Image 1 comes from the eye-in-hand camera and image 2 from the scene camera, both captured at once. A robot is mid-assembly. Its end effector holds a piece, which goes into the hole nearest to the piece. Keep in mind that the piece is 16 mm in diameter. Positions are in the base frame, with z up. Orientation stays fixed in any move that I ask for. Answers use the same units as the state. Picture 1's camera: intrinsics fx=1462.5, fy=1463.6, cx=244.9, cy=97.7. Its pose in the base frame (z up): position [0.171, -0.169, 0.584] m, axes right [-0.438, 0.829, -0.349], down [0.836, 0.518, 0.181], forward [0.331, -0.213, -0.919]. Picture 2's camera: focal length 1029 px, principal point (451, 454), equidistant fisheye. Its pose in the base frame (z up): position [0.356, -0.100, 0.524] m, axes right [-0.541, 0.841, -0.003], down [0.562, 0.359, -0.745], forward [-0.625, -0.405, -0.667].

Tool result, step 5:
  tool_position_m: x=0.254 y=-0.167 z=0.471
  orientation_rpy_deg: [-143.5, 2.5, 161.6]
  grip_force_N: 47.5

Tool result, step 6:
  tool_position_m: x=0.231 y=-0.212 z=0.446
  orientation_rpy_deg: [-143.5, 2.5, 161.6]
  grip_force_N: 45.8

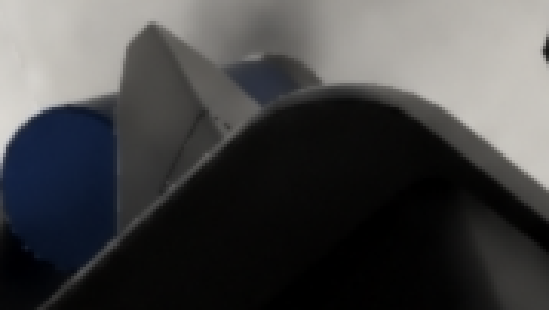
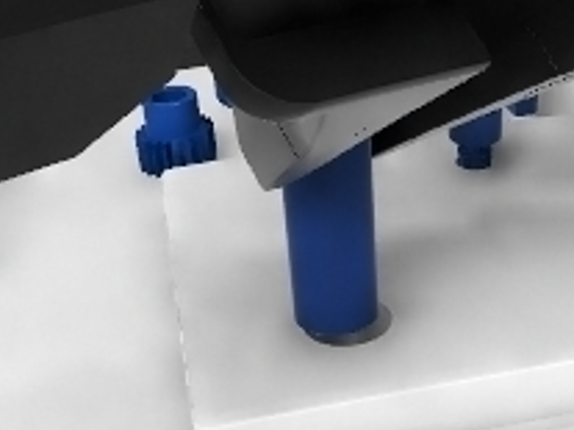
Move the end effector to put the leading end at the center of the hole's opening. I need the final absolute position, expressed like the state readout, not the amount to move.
x=0.230 y=-0.211 z=0.445
